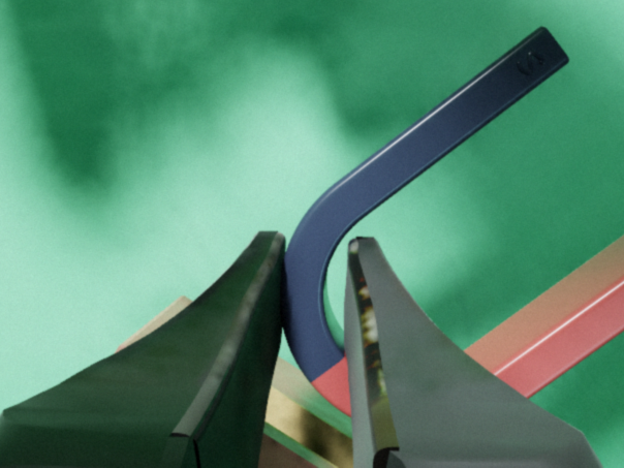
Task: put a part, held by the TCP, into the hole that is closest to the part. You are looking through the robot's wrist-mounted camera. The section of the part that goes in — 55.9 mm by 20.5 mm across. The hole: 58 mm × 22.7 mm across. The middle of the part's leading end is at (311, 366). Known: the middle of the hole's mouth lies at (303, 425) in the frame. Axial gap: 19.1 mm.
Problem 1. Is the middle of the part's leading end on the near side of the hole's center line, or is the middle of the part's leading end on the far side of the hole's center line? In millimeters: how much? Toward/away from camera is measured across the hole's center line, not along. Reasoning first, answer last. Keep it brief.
Leading end at (311, 366), hole at (303, 425)
Gap along the axis ≈ 19.1 mm
Pushed straight in, it lands at (263, 437)
Its miss has a component of 33.3 px to the near side
Scale that way ≈ 1.55 px/mm
Offset = 33.3 / 1.55 = 21.5 mm
=> 21.5 mm to the near side
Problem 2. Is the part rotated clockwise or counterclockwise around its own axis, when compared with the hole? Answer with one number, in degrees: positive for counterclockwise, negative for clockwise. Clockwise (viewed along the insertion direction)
-2
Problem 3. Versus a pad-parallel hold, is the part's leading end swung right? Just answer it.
no
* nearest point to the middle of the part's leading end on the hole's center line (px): (344, 364)
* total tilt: 19°
